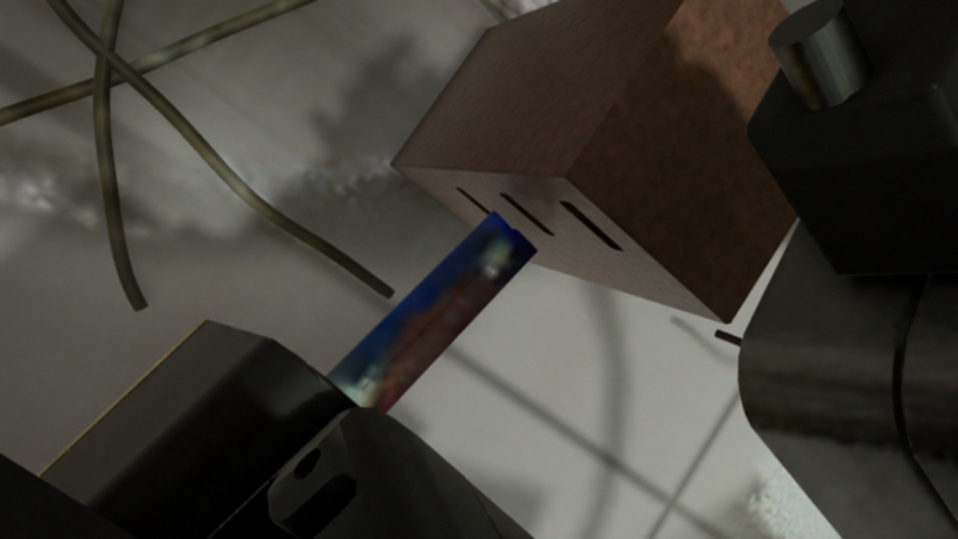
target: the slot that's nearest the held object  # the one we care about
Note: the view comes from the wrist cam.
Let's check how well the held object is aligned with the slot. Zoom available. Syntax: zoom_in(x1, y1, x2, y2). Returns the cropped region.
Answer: zoom_in(320, 150, 610, 440)
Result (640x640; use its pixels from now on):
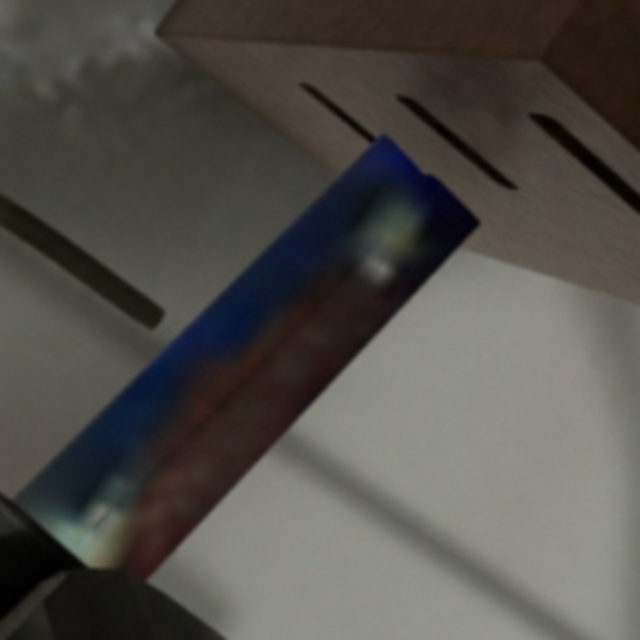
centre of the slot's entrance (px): (458, 143)
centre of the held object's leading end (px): (434, 176)
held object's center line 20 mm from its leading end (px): (264, 351)
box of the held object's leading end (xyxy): [387, 128, 481, 223]
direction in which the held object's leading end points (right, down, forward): [0.69, -0.72, 0.08]
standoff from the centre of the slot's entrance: 3 mm
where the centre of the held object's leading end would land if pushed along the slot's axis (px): (454, 147)

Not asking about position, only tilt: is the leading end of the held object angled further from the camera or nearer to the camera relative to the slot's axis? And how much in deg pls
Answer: 1° nearer

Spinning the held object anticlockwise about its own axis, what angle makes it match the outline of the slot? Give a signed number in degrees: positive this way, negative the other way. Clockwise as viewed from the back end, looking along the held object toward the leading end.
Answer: -8

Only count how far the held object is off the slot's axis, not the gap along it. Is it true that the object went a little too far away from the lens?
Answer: Yes

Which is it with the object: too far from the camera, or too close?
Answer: Too far from the camera, 2 mm.

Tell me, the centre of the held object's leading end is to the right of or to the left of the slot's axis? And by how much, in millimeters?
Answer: 0 mm

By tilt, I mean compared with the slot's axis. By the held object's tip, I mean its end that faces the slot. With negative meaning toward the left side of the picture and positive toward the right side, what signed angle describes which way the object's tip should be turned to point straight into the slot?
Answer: -10°

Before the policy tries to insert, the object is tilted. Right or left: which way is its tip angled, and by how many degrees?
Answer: Right, 10 degrees
